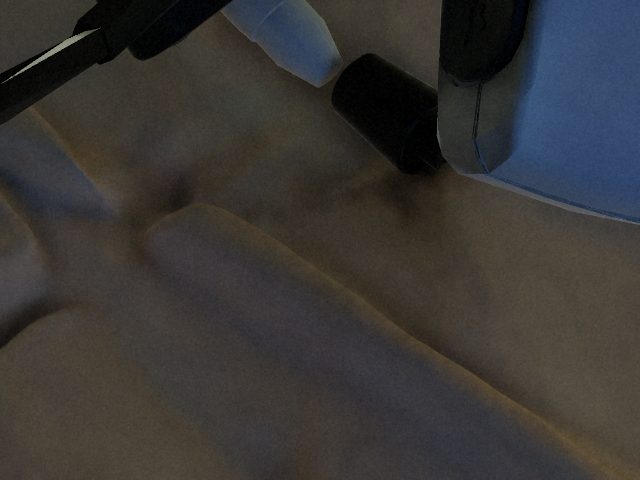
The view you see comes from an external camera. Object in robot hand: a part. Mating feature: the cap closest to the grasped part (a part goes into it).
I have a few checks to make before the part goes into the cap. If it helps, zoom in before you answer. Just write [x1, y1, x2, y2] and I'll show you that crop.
[200, 0, 400, 200]
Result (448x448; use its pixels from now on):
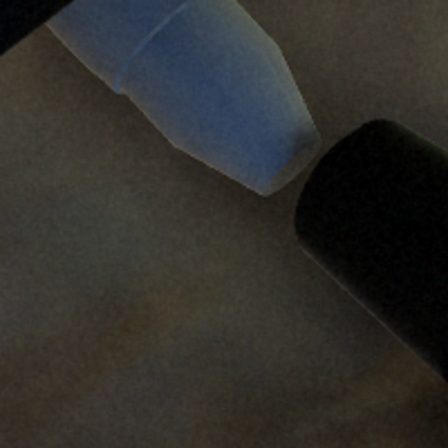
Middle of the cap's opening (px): (350, 186)
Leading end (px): (292, 168)
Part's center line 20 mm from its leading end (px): (159, 24)
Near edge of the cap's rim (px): (320, 162)
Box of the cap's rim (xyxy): [296, 122, 403, 249]
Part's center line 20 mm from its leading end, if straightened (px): (158, 67)
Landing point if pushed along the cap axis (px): (333, 199)
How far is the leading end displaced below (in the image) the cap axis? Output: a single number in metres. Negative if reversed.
0.0021
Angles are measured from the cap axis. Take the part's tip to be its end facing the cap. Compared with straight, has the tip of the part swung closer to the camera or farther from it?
farther
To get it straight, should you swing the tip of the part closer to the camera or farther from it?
closer
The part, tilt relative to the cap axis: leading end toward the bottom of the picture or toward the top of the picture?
Down
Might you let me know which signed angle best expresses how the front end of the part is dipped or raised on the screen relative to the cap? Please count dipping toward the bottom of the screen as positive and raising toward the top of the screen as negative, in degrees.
+10.0°
